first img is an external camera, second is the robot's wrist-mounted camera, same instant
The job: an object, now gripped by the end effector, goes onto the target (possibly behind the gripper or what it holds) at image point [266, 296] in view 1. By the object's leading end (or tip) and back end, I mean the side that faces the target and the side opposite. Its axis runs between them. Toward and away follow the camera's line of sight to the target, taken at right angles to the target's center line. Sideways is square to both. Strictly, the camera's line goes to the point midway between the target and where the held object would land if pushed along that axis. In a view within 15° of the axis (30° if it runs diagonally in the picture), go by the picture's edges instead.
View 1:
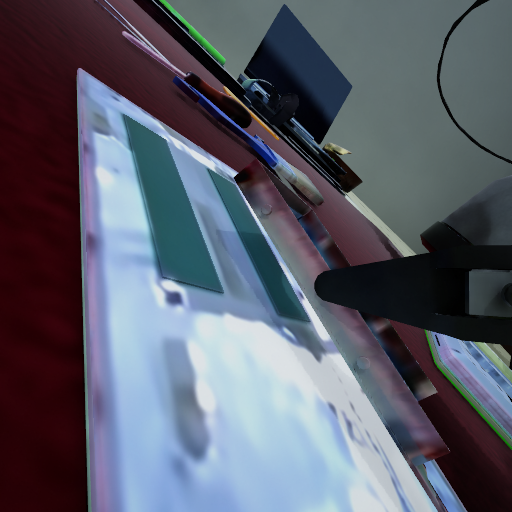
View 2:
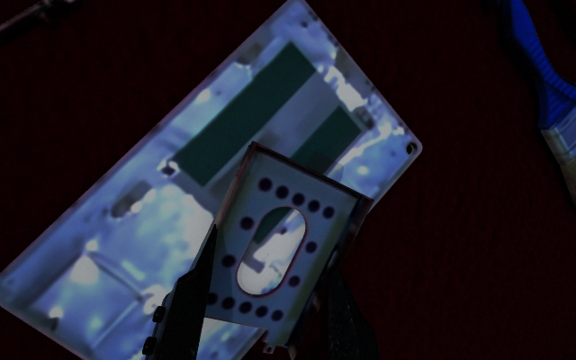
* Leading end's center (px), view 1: (341, 312)
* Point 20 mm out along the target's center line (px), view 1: (308, 259)
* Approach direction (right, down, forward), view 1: [-0.67, 0.65, 0.37]
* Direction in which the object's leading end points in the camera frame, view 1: [-0.78, 0.56, 0.29]
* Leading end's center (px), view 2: (268, 260)
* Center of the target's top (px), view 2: (240, 208)
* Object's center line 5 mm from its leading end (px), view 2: (270, 264)
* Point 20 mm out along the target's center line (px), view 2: (243, 215)
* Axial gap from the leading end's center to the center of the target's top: 11 mm
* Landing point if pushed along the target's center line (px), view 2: (264, 253)
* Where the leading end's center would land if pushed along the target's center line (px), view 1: (320, 328)
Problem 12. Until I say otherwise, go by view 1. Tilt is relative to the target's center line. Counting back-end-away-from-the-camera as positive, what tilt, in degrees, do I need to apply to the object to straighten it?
-6 degrees
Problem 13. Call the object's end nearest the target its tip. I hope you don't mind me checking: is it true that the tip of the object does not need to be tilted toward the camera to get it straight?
Yes
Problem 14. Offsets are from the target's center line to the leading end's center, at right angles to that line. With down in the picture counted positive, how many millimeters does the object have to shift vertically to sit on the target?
-21 mm
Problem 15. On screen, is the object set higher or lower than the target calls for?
lower
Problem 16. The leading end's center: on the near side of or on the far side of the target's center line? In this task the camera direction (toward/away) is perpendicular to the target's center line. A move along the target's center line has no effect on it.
Far side
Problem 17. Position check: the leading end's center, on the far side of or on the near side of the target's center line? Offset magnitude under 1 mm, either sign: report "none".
Far side
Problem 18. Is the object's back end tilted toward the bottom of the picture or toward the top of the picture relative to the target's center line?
Down
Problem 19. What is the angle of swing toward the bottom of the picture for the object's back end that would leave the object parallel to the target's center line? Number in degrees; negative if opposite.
-7
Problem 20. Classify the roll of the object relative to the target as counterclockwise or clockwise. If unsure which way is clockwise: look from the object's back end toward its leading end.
Counterclockwise
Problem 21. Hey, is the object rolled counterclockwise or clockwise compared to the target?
Counterclockwise
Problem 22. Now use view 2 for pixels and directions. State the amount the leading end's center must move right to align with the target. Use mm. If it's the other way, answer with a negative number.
0
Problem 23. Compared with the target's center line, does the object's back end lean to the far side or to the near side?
Far side
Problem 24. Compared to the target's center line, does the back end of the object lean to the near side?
No
